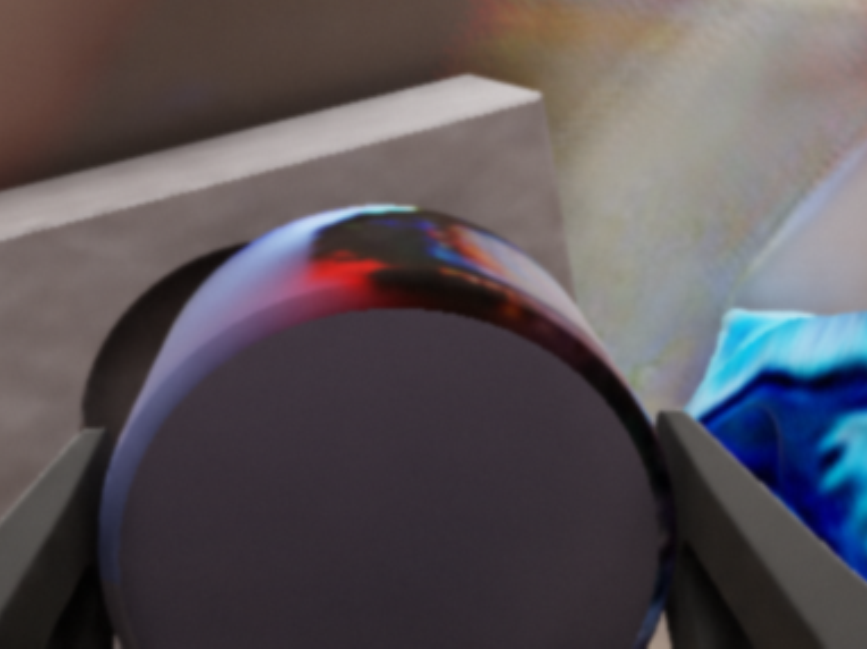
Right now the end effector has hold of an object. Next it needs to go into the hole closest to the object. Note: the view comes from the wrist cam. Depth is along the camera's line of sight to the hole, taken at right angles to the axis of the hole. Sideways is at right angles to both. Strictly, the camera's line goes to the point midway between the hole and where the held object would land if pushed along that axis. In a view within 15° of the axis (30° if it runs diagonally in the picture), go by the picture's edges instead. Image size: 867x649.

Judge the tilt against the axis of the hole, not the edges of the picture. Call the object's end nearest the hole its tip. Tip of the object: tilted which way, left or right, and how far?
12.5° to the right
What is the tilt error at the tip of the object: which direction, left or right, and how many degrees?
Right, 12.5°
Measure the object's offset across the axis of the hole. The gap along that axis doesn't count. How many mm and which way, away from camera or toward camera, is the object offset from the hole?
9 mm toward the camera.
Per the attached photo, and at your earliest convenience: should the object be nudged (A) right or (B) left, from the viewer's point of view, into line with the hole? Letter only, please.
B
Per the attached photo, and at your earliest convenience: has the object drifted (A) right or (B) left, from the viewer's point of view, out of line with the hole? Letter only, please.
A
